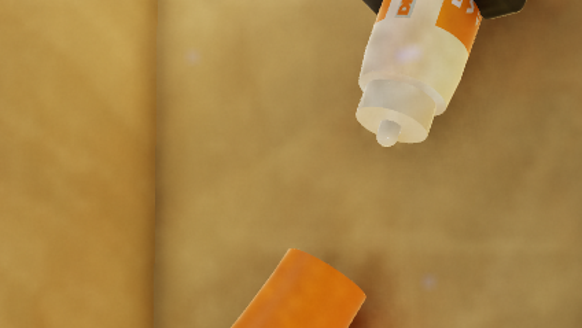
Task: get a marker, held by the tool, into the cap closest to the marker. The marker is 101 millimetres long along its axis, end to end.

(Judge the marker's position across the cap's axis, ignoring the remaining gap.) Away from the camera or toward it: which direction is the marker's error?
Toward the camera.
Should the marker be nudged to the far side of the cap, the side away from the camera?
Yes
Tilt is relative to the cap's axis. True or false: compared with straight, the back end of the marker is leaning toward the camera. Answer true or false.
false
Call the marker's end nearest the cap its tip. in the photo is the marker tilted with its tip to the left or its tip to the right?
right
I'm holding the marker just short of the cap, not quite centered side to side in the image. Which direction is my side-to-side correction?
Rightward.
